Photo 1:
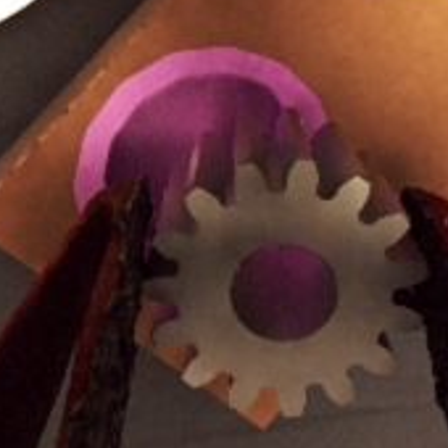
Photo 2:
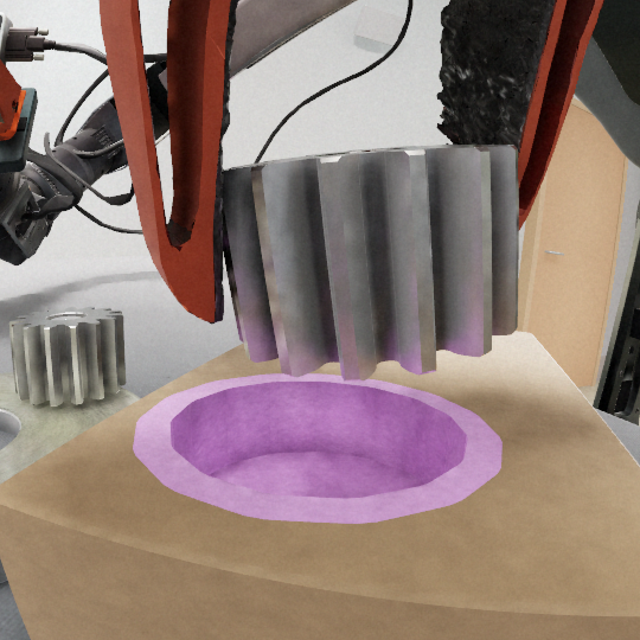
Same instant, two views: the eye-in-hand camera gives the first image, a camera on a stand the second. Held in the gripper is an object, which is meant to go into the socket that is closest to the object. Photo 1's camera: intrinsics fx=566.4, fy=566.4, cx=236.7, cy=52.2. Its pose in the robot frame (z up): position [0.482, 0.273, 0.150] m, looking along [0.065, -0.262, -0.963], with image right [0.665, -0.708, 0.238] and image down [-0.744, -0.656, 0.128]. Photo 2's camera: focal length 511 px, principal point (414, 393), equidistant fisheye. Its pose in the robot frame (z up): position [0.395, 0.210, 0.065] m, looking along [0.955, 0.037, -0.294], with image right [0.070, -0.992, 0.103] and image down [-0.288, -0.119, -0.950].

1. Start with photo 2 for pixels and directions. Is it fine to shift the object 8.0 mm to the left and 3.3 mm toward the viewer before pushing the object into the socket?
Not yet. Swing the object's back end 10 deg to the right and 10 deg away from the viewer, pivoting on its leading end. Then make that move, and guide it straight in.
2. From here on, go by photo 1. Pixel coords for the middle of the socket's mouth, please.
(213, 179)
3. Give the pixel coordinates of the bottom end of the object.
(274, 213)
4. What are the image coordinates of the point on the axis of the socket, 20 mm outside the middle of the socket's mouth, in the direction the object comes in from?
(235, 217)
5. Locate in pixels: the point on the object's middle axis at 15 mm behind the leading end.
(279, 255)
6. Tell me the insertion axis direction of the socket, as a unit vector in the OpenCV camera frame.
[-0.24, -0.13, 0.96]
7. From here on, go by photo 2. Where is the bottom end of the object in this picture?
(378, 319)
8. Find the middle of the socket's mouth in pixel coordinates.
(318, 424)
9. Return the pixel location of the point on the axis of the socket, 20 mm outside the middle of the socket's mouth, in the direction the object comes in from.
(326, 294)
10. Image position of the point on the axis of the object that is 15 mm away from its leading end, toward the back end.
(370, 221)
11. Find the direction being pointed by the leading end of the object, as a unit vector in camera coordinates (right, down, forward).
[0.06, 0.88, 0.48]
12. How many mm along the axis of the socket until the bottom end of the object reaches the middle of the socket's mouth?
16.4 mm
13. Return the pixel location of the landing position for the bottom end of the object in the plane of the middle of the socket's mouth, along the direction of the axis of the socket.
(369, 420)
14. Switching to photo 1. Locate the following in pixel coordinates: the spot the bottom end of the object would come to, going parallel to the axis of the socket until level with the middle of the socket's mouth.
(251, 183)
